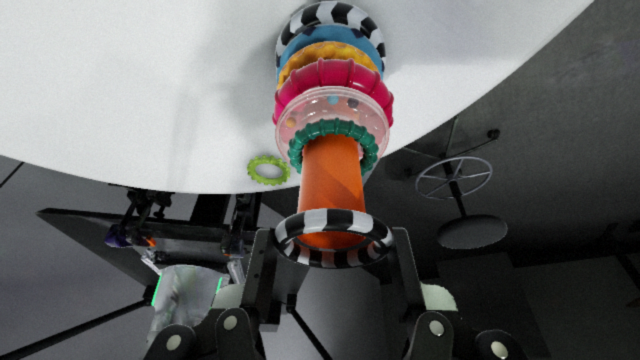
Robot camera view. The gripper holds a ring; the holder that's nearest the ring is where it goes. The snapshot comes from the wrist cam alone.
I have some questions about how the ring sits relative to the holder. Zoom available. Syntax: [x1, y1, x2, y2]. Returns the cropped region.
[240, 140, 410, 310]
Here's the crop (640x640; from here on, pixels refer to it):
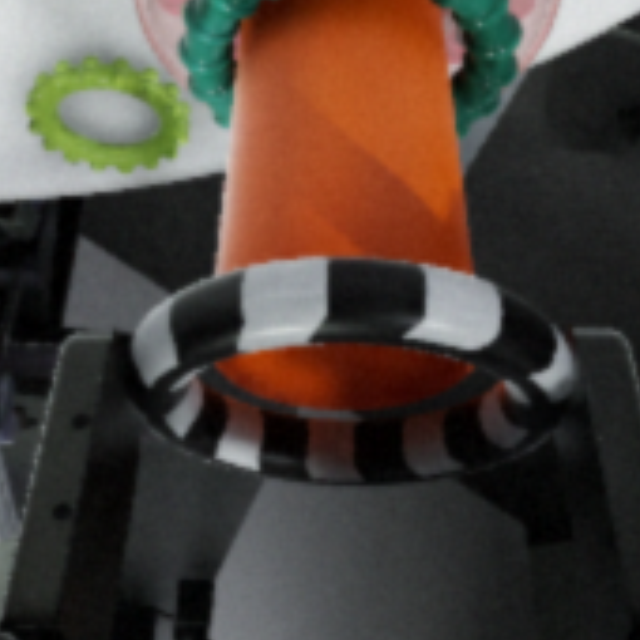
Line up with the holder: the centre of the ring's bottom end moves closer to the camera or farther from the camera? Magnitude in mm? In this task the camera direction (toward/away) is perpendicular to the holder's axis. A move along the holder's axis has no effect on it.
Farther, 9.2 mm
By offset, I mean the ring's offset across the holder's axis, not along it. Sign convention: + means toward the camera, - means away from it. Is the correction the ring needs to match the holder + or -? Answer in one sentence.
The correction is -.
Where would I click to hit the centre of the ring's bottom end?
[344, 351]
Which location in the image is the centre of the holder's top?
[344, 368]
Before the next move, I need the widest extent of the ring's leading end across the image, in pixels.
415 px
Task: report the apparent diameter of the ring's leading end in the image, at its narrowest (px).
178 px
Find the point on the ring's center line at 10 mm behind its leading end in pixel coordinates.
[344, 421]
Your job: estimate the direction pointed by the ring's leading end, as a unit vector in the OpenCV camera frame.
[0.03, -0.81, 0.59]
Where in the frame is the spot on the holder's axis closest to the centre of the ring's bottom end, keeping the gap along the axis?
[344, 378]
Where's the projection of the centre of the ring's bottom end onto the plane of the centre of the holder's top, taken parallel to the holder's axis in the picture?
[344, 341]
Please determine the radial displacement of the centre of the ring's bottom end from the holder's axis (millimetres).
9.2 mm
